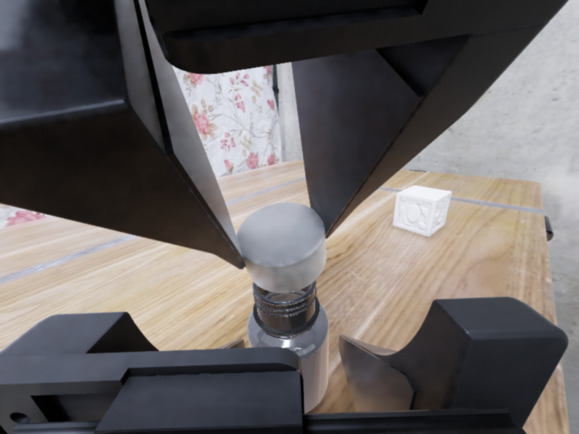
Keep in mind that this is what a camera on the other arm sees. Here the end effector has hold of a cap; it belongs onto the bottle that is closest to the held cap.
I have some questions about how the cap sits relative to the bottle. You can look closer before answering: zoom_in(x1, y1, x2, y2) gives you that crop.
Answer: zoom_in(210, 180, 410, 380)
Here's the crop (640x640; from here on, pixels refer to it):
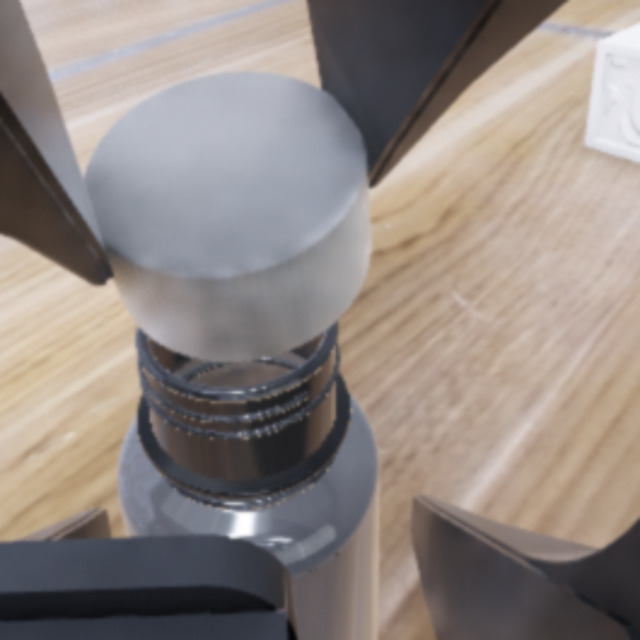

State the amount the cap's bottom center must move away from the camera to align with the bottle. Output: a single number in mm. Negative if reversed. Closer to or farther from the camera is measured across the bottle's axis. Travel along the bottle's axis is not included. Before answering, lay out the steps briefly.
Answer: Bottom at (242, 246), bottle at (236, 319)
Gap along the axis ≈ 17.8 mm
Pushed straight on, it lands at (249, 343)
Its miss has a component of 25.2 px closer to the camera
Scale that way ≈ 4.12 px/mm
Offset = 25.2 / 4.12 = 6.1 mm
Final answer: 6.1

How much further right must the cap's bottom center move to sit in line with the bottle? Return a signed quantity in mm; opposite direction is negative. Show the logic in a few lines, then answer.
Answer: Bottom at (242, 246), bottle at (236, 319)
Gap along the axis ≈ 17.8 mm
Pushed straight on, it lands at (249, 343)
Its miss has a component of 11.5 px right
Scale that way ≈ 6.27 px/mm
Offset = 11.5 / 6.27 = 1.8 mm
Final answer: -1.8

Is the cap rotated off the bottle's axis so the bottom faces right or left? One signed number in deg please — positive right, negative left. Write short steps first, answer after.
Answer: Bottom at (242, 246)
10 mm back along its center line: (232, 200)
If it were straight, that would be at (237, 186)
The difference has a component of 6.8 px left
At about 7.2 px/mm, that's 6.8 / 7.2 = 0.9 mm
Its rear end leans asin(0.9 / 10) = 5° that way, so its bottom points right
Final answer: 5

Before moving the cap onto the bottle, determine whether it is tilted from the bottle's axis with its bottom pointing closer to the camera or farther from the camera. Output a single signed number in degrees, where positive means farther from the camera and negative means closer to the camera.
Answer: 18
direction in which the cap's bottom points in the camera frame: [0.13, 0.74, 0.65]
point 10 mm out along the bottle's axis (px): (231, 268)
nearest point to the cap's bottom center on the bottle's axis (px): (228, 226)
